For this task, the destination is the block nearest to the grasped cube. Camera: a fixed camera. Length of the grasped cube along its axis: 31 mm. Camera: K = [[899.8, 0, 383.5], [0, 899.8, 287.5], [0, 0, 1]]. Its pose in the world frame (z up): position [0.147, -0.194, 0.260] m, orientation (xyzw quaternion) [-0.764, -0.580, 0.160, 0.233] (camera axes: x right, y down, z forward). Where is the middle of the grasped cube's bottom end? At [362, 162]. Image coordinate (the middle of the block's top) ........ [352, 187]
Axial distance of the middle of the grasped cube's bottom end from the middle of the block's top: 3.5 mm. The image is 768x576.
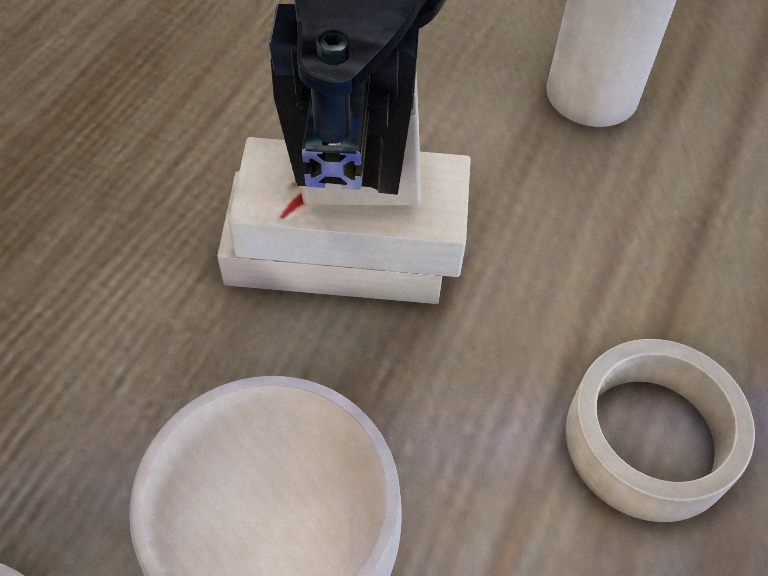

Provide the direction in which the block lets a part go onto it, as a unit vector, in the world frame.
[0.00, 0.00, -1.00]
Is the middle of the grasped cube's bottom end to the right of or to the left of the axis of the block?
right
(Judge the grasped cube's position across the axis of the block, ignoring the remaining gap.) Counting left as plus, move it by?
3 mm
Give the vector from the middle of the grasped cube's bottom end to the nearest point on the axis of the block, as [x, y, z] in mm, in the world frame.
[4.4, -4.0, 0.0]
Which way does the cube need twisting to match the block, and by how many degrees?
Clockwise, 3°
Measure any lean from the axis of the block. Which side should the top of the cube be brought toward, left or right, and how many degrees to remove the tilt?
Right, 5°
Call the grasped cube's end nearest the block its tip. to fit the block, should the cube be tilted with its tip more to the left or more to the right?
left
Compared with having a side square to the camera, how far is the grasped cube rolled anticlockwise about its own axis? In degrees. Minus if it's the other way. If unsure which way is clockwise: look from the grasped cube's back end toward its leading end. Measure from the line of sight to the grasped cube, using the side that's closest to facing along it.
-8
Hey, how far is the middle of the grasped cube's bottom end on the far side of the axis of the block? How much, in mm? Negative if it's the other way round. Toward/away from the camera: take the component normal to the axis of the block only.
5
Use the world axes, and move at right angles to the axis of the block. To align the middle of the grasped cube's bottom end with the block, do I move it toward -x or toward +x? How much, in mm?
4 mm +x
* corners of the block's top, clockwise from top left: [246, 134], [471, 154], [466, 244], [225, 222]
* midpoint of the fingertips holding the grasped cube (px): [357, 127]
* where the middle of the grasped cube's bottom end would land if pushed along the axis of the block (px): [362, 171]
